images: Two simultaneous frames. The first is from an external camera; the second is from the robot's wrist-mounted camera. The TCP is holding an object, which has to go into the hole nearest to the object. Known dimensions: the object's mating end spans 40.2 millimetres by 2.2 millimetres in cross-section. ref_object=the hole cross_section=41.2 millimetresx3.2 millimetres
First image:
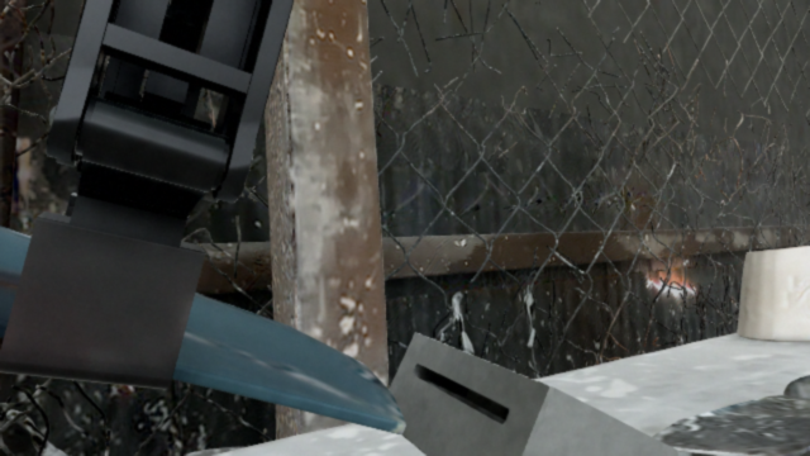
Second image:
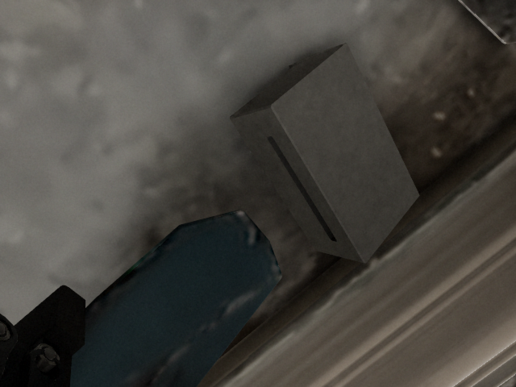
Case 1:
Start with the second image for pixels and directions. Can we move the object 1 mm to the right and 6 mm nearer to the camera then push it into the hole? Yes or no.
No. Swing the object's rear end 5° nearer to the camera, pivoting on its leading end. Twist it 10° anticlockwise, as seen from its rear end. Then make that move, and guide it straight in.

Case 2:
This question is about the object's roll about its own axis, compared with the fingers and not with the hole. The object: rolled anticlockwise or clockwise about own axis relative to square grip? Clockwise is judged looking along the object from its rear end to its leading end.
Clockwise
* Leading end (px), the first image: [385, 390]
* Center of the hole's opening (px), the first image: [453, 389]
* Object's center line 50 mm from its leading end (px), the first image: [134, 308]
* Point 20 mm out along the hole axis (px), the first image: [377, 353]
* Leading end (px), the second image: [262, 231]
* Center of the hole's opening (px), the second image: [303, 192]
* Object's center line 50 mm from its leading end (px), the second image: [133, 362]
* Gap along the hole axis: 16 mm
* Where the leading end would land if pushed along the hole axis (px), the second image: [295, 197]
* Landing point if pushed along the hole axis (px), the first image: [447, 418]

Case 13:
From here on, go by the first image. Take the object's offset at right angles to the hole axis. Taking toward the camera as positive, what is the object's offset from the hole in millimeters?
2 mm
